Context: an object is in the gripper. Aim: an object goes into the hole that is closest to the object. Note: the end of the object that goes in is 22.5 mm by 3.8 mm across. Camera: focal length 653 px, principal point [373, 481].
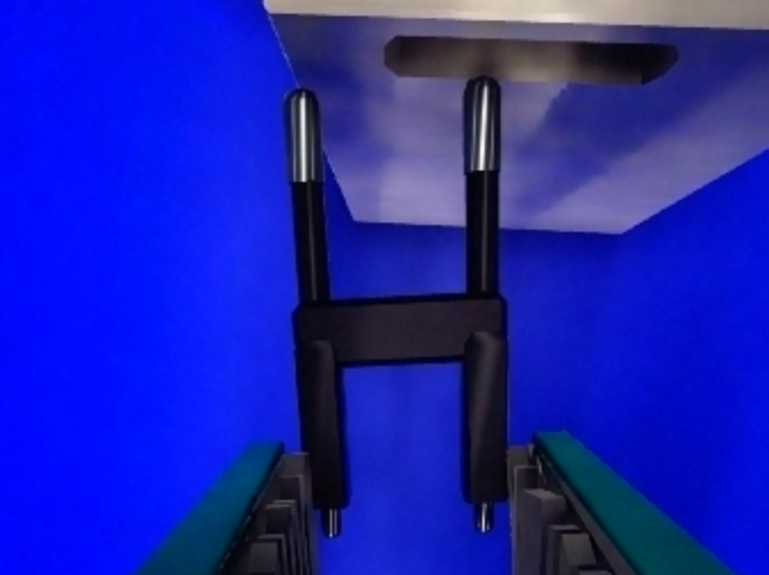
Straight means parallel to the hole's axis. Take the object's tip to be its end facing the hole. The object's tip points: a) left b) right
a
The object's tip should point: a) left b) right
b
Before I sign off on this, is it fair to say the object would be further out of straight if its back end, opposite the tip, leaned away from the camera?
Yes
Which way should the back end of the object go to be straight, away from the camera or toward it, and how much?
Toward the camera, 5 degrees.
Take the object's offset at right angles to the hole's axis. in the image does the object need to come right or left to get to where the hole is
right
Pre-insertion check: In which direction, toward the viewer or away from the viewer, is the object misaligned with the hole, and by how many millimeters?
Away from the viewer, 2.9 mm
